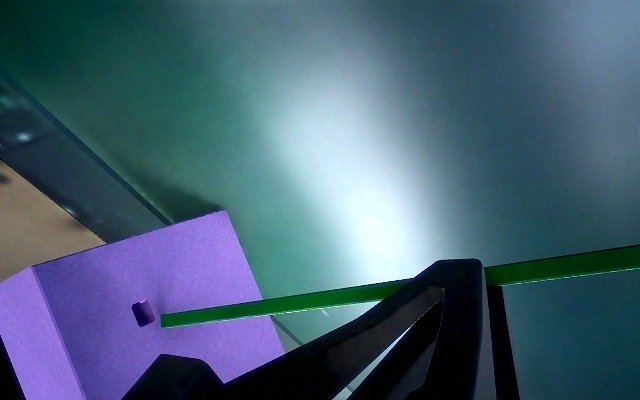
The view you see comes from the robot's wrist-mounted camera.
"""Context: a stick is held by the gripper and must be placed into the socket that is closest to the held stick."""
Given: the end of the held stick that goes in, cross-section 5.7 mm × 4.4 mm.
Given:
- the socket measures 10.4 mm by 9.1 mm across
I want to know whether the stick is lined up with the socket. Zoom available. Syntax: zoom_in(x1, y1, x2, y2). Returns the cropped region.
zoom_in(90, 240, 220, 370)
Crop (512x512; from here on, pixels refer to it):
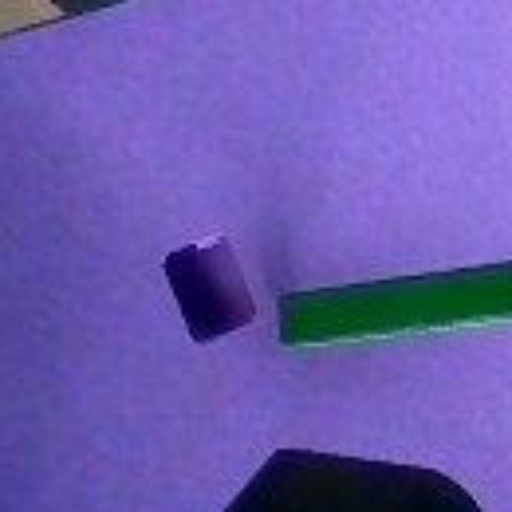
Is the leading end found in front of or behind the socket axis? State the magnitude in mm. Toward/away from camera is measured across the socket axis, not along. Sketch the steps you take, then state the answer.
Leading end at (293, 320), socket at (210, 288)
Gap along the axis ≈ 3.0 mm
Pushed straight in, it lands at (276, 326)
Its miss has a component of 50.1 px away from the viewer
Scale that way ≈ 7.6 px/mm
Offset = 50.1 / 7.6 = 6.6 mm
=> behind, 6.6 mm
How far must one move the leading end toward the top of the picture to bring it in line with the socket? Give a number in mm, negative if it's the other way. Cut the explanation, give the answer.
6.4
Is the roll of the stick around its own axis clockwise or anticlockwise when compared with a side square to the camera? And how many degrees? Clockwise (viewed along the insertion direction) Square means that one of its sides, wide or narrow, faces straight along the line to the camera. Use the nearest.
clockwise, 4°
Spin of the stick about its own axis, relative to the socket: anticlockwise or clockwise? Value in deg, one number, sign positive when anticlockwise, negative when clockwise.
-19
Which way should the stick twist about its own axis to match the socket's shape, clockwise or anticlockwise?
anticlockwise
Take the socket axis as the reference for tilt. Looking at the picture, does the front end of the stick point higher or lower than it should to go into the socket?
higher
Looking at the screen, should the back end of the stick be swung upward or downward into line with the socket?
upward
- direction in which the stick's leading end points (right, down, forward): [-0.81, 0.21, 0.54]
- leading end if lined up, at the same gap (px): (227, 281)
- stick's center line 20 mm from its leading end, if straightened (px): (417, 275)
